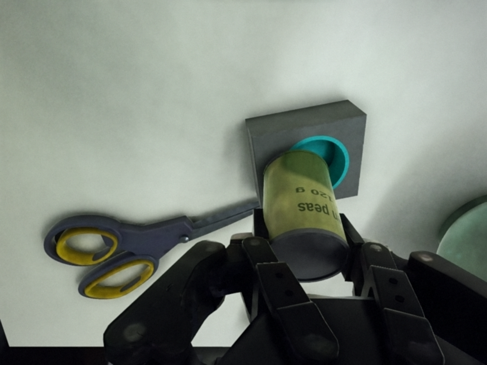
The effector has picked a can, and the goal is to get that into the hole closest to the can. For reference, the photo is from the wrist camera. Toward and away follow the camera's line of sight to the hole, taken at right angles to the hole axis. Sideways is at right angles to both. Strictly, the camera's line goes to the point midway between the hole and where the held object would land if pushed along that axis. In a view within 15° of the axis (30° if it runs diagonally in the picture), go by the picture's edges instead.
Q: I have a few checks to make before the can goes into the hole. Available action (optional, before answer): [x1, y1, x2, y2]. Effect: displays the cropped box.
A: [220, 120, 410, 310]
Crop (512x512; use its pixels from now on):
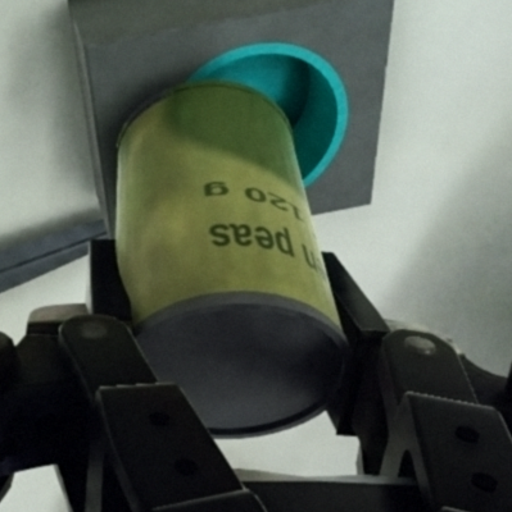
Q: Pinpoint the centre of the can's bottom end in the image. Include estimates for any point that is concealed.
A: [203, 153]
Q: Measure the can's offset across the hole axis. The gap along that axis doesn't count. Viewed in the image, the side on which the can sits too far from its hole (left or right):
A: Left
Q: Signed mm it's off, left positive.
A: 12.5 mm
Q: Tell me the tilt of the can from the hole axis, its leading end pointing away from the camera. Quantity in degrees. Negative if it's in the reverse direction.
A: -1
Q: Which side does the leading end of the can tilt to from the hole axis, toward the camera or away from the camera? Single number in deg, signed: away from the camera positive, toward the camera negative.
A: -1
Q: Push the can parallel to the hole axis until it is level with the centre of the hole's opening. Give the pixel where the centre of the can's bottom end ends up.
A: [197, 141]
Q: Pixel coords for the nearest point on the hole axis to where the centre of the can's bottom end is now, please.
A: [260, 146]
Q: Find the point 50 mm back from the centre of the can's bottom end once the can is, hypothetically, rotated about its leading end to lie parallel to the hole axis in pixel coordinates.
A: [276, 300]
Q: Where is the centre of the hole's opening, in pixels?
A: [252, 134]
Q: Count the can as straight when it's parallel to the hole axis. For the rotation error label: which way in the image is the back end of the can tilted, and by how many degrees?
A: Left, 12°
